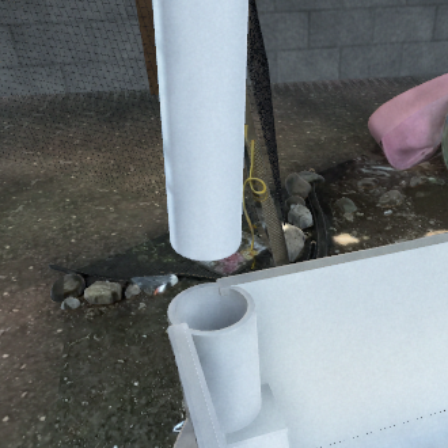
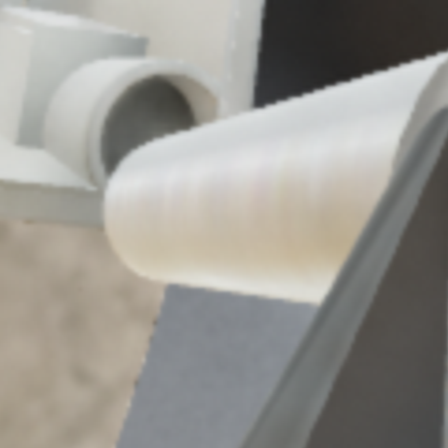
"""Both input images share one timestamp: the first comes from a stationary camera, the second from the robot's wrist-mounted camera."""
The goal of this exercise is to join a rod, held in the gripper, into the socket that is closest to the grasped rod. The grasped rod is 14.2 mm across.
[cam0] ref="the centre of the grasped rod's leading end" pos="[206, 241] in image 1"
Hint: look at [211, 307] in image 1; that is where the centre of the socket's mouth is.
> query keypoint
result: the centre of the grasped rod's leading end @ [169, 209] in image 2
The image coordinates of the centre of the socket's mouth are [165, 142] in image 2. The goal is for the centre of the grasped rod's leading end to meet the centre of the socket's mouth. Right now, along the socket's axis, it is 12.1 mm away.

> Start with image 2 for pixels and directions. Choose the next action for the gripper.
Swing the rod's back end 4° right and 5° toward the bottom of the picture, pivoting on its leading end. Move the rod 0.0022 m right and 0.0062 m toward the top of the picture. Then slide it straight in.
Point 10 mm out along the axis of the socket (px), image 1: [206, 267]
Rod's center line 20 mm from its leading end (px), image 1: [204, 149]
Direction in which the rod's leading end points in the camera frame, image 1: [-0.10, 0.75, 0.66]
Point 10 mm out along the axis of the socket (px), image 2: [185, 146]
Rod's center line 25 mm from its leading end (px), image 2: [213, 205]
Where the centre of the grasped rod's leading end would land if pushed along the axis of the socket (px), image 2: [144, 200]
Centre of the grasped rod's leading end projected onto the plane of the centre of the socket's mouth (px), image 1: [211, 288]
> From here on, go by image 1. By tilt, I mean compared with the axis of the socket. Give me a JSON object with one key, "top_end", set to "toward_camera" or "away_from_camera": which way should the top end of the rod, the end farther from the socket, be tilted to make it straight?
{"top_end": "away_from_camera"}
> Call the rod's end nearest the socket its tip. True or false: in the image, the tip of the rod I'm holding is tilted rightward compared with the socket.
False
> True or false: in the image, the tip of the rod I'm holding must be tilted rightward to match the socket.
True
